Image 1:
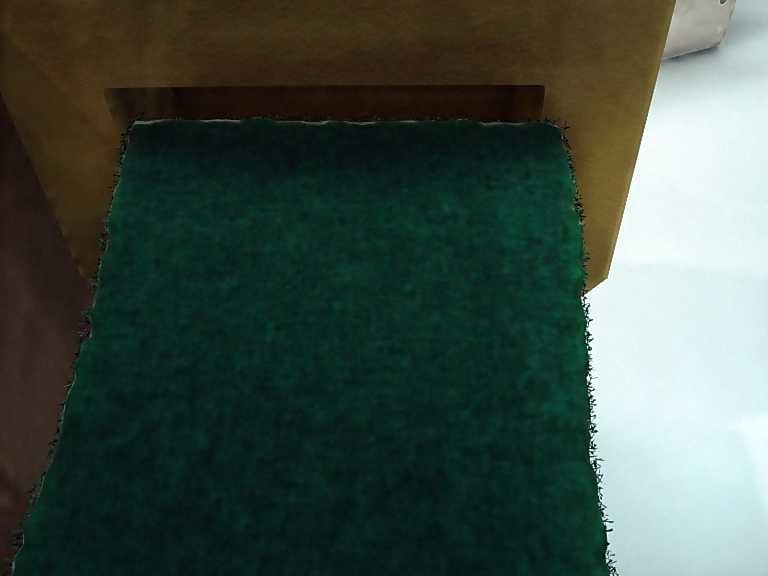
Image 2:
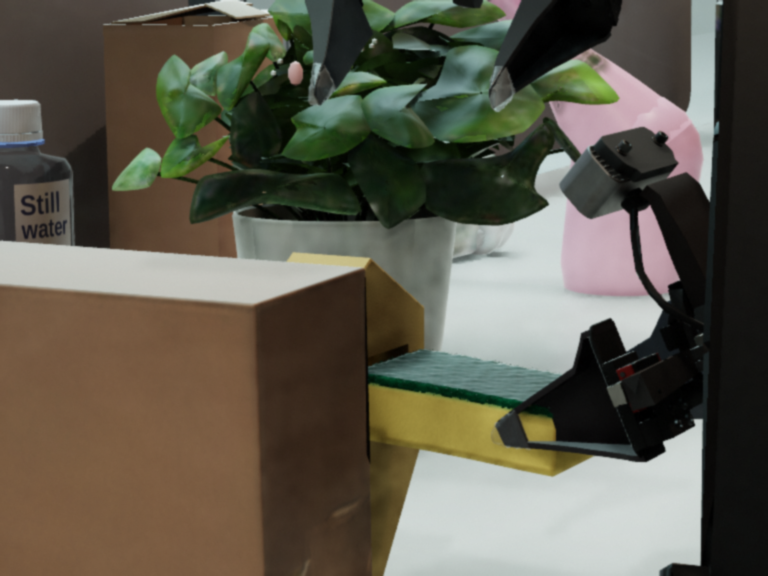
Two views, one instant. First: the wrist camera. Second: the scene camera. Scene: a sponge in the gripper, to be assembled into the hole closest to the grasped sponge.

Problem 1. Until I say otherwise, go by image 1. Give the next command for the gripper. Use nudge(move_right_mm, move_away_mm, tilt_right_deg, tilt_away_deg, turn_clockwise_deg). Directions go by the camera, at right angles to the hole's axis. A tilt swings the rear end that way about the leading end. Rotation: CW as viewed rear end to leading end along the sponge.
nudge(-3.9, 0.5, -1, -4, -1)
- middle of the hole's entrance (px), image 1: [328, 161]
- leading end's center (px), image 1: [350, 176]
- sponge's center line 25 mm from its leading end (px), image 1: [341, 294]
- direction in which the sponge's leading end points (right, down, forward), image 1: [0.03, -0.80, 0.60]
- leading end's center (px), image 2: [383, 389]
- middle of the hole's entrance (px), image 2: [372, 390]
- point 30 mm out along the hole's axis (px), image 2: [431, 396]
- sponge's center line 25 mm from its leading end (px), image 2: [432, 398]
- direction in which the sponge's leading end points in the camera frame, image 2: [-0.88, -0.14, 0.45]
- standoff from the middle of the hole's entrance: 3.7 mm
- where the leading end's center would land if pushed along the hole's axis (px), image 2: [376, 388]
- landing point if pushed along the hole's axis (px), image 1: [351, 162]
